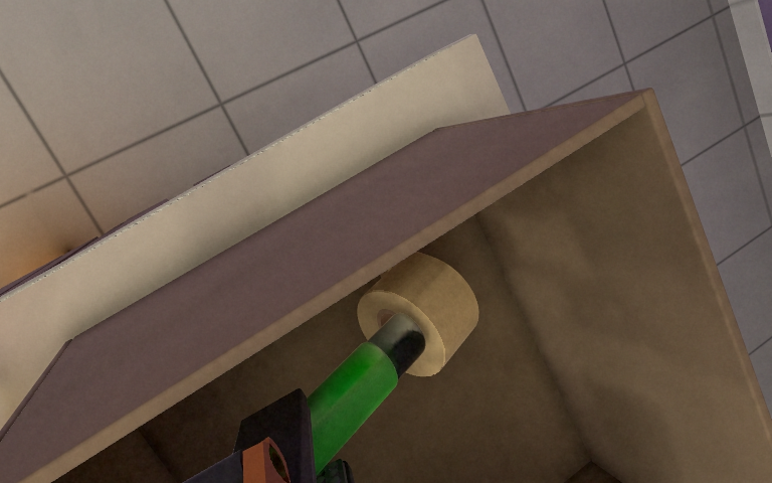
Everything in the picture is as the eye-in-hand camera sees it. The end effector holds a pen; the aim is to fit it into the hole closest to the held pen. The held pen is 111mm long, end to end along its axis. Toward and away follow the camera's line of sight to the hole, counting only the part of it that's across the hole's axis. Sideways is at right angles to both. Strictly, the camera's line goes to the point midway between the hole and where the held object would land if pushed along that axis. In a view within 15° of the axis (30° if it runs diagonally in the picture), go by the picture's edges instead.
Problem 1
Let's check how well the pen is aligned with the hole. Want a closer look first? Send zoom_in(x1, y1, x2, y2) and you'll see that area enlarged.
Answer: zoom_in(280, 273, 490, 483)
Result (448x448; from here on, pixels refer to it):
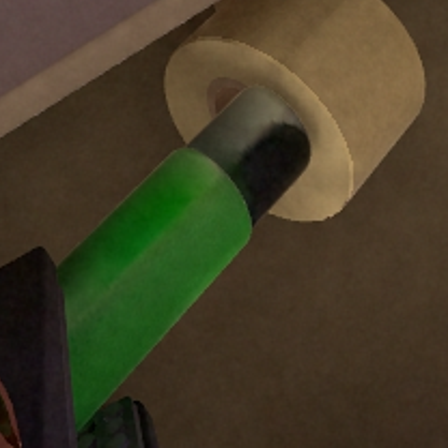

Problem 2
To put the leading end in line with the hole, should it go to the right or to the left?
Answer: left

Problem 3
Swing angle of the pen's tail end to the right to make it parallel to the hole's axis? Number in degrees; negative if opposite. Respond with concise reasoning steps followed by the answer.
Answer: Leading end at [280, 123]
50 mm back along its center line: [96, 316]
If it were straight, that would be at [101, 318]
The difference has a component of 5.6 px to the left
At about 6.52 px/mm, that's 5.6 / 6.52 = 0.9 mm
Its tail end leans asin(0.9 / 50) = 1° that way, so its leading end points to the right
=> 1

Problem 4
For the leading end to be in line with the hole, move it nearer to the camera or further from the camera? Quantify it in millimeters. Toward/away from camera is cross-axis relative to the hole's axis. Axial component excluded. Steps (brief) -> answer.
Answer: Leading end at [280, 123], hole at [253, 133]
Gap along the axis ≈ 2.1 mm
Pushed straight in, it lands at [287, 116]
Its miss has a component of 35.9 px nearer to the camera
Scale that way ≈ 3.06 px/mm
Offset = 35.9 / 3.06 = 11.7 mm
=> 11.7 mm further
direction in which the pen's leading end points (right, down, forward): [0.60, -0.50, 0.62]
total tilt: 1°
